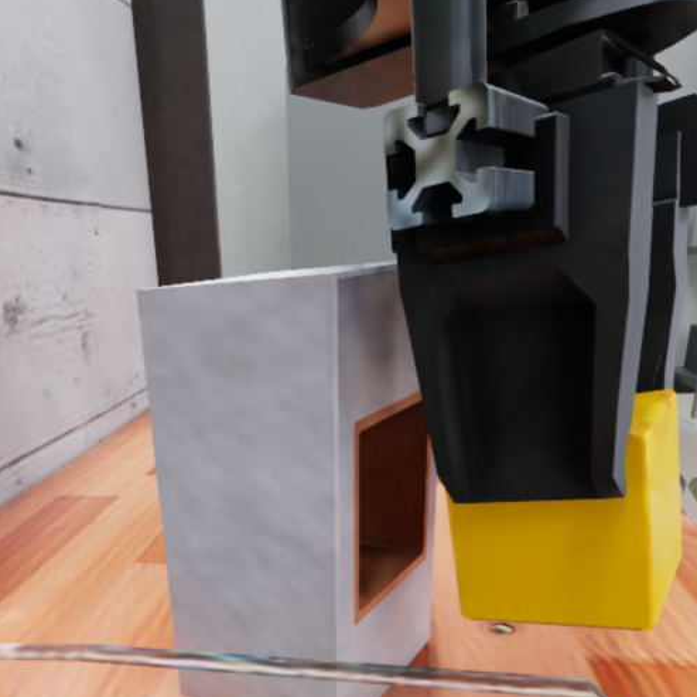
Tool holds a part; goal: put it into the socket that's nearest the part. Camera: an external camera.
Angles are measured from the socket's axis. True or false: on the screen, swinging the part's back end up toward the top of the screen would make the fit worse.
True

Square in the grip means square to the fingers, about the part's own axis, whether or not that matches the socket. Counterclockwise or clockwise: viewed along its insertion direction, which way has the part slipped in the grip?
It has slipped counterclockwise in the grip.

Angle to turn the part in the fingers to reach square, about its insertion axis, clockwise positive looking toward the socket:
+2°

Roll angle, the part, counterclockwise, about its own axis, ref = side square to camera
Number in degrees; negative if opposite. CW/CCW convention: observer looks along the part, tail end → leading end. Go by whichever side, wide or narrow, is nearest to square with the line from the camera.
18

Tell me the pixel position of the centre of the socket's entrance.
(395, 500)

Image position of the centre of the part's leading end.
(478, 510)

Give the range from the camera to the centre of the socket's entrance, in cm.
14.6 cm

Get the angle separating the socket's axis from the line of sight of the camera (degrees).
70°

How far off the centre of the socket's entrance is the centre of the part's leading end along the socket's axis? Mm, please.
15.3 mm

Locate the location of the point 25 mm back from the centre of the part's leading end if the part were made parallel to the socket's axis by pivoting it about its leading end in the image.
(642, 527)

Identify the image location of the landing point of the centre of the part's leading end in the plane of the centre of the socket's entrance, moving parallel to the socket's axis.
(394, 501)
